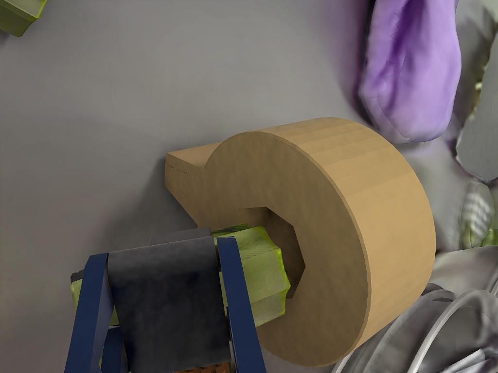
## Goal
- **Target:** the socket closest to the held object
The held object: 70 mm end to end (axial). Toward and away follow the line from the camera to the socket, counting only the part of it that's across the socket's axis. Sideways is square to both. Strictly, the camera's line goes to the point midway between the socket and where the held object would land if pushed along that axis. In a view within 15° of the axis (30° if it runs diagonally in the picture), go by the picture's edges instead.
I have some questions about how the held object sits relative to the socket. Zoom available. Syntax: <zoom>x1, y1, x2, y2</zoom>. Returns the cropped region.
<zoom>40, 63, 350, 373</zoom>
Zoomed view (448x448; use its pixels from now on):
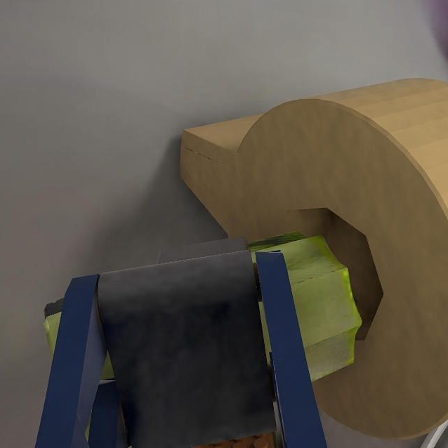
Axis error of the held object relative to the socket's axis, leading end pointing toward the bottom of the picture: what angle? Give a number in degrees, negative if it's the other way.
5.6
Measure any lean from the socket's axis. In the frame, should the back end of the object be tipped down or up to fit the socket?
down
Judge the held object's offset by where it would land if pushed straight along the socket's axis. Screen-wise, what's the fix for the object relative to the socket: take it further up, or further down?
Take it further up on the screen.
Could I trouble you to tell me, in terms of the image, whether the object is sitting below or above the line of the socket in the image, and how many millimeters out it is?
Below, 5.3 mm
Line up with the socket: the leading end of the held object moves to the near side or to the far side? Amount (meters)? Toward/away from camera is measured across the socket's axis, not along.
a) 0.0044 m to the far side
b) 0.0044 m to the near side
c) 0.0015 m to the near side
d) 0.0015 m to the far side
a
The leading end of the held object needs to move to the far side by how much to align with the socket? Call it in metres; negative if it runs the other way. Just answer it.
0.0044
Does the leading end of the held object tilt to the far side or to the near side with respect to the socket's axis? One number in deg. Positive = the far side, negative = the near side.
-16.3
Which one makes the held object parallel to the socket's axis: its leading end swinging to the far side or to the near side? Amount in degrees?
Far side, 16.3°
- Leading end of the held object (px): [328, 292]
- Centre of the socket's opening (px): [326, 272]
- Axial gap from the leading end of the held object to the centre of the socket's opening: 0.0056 m
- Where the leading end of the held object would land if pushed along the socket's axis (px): [342, 286]
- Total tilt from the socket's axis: 17.2°
